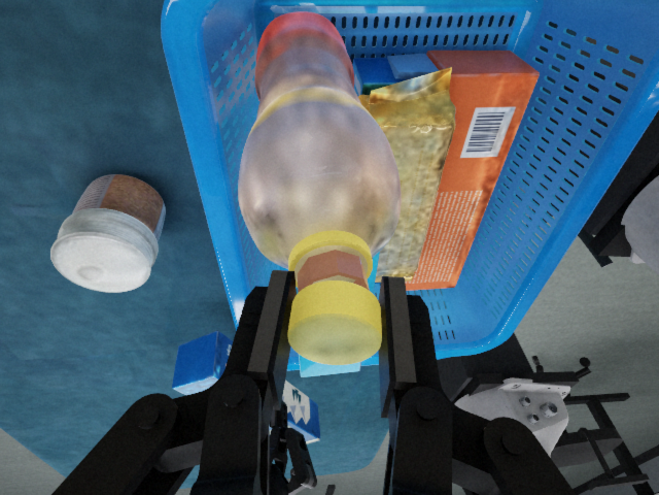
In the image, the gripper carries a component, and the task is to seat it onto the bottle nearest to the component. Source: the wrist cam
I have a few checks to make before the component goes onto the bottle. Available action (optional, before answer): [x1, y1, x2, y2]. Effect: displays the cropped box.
[270, 230, 420, 380]
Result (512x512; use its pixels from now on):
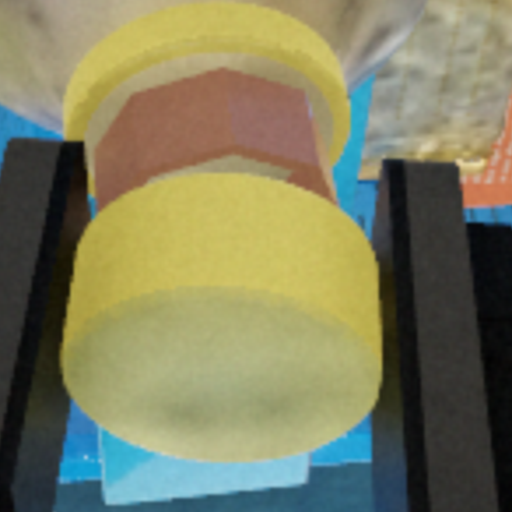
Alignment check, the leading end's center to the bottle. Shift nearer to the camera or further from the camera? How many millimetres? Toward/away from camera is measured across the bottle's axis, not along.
Nearer, 2 mm
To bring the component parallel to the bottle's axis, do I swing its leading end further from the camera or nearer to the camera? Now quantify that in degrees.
Nearer, 1 deg
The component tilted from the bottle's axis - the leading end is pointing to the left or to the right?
Right
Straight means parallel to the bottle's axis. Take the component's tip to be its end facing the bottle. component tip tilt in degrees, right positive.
8
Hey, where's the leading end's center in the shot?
x=226, y=263
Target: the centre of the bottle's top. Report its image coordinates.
x=221, y=226
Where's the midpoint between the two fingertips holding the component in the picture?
x=227, y=261
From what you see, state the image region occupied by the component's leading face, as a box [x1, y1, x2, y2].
[77, 165, 377, 348]
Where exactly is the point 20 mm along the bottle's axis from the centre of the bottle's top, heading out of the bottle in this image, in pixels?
x=246, y=409
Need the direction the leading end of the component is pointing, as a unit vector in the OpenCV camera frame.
[0.05, -0.70, 0.71]
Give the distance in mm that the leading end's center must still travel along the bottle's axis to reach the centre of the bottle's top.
3 mm
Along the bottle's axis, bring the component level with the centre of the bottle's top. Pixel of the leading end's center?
x=222, y=240
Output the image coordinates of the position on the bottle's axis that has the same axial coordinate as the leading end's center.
x=224, y=249
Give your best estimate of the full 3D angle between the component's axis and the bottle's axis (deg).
9 deg
